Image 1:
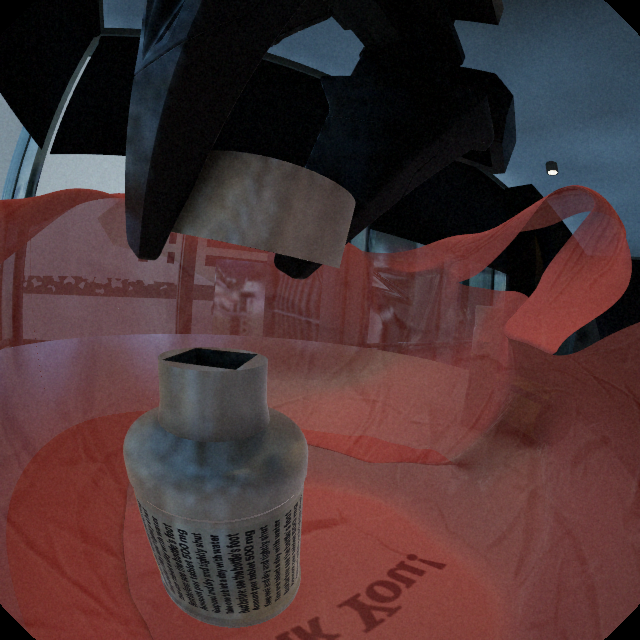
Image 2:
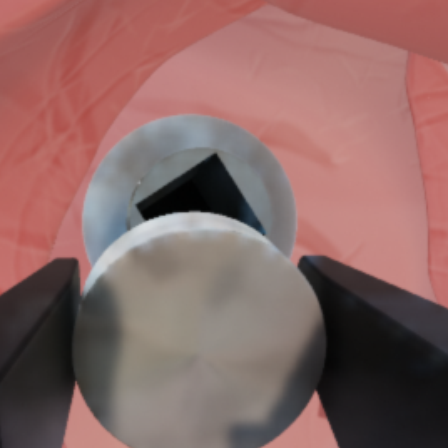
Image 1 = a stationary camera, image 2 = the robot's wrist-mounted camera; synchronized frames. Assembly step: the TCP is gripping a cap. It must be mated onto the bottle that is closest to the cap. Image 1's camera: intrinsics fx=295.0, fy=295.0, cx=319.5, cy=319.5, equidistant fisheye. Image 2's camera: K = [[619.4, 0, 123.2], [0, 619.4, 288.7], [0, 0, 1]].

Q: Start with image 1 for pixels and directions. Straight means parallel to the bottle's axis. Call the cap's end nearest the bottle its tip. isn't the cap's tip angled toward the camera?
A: no
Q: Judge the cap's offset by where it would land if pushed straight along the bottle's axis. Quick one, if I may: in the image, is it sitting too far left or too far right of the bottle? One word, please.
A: right
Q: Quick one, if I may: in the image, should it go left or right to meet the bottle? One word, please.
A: left
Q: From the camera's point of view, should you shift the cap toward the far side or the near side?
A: The far side
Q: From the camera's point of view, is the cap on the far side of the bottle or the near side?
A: The near side
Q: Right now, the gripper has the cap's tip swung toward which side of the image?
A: Left
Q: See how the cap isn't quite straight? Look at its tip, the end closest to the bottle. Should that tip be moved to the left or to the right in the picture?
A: Right
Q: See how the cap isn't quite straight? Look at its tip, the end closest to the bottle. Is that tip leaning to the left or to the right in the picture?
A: Left
